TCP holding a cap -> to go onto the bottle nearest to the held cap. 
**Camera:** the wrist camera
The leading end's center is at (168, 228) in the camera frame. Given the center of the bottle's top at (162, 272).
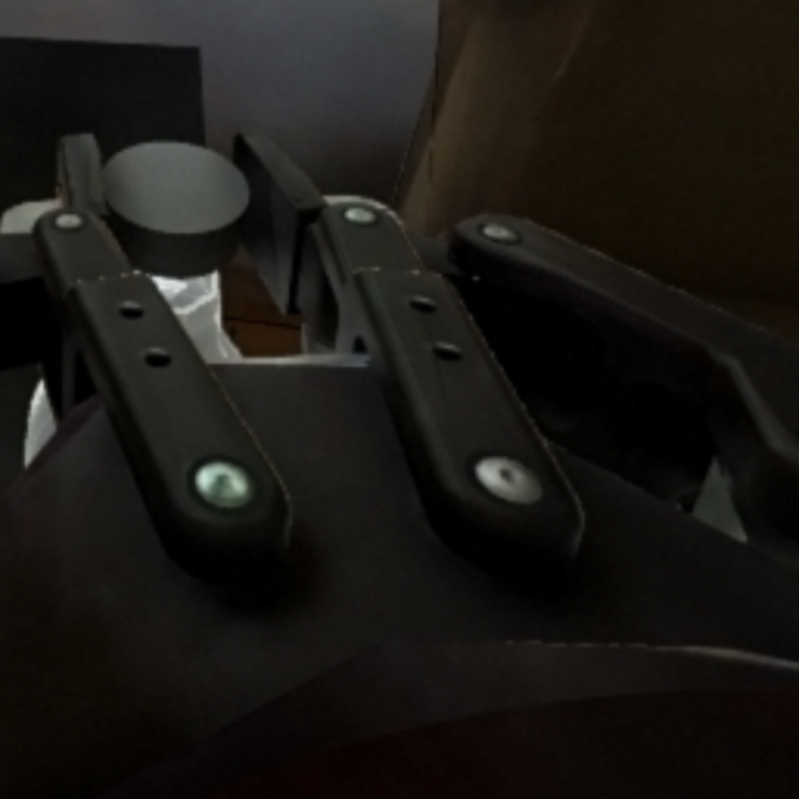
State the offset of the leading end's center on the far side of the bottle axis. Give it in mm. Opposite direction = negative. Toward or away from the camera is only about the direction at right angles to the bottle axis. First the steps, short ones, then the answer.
Leading end at (168, 228), bottle at (162, 272)
Gap along the axis ≈ 8.8 mm
Pushed straight on, it lands at (165, 260)
Its miss has a component of 12.7 px away from the camera
Scale that way ≈ 3.13 px/mm
Offset = 12.7 / 3.13 = 4.1 mm
So: +4.1
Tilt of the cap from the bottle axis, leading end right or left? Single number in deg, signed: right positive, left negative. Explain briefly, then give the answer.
Leading end at (168, 228)
10 mm back along its center line: (172, 191)
If it were straight, that would be at (172, 190)
The difference has a component of 0.4 px right
At about 5.02 px/mm, that's 0.4 / 5.02 = 0.1 mm
Its top leans asin(0.1 / 10) = 1° that way, so its leading end points left
So: -1
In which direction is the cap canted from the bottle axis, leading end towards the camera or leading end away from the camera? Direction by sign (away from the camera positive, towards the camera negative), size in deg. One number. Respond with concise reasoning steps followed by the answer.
Leading end at (168, 228)
10 mm back along its center line: (172, 191)
If it were straight, that would be at (172, 190)
The difference has a component of 1.1 px towards the camera
At about 2.91 px/mm, that's 1.1 / 2.91 = 0.4 mm
Its top leans asin(0.4 / 10) = 2° that way, so its leading end points away from the camera
So: +2
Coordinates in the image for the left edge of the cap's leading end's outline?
(98, 219)
